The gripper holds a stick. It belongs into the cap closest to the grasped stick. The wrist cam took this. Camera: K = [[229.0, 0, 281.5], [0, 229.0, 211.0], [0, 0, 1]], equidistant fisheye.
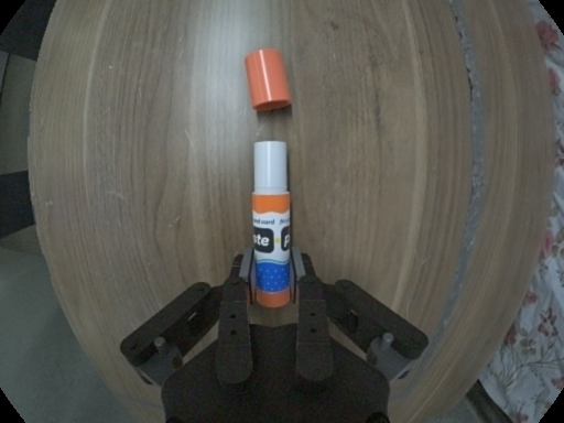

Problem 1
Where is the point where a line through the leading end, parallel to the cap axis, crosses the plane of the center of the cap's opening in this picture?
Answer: [263, 106]

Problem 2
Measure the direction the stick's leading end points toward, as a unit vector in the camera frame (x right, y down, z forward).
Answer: [-0.01, -0.99, -0.17]

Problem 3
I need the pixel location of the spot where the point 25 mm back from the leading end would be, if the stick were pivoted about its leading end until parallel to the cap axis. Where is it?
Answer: [277, 181]

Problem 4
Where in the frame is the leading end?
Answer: [270, 143]

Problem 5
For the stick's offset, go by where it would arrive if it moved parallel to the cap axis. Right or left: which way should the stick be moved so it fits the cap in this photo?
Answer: right

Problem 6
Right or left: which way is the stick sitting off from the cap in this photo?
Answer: left

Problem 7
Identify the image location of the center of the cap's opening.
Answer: [271, 105]

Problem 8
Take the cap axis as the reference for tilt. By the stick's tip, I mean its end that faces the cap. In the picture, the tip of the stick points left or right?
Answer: right

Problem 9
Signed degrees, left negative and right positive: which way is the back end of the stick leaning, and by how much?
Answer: -9°

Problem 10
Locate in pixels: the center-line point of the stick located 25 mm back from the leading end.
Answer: [270, 182]

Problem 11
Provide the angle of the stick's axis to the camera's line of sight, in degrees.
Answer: 83

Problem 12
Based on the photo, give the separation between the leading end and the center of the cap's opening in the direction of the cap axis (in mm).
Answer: 24.5

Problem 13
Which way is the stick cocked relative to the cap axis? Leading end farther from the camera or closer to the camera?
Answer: Farther

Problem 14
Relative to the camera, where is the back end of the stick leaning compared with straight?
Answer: Toward the camera
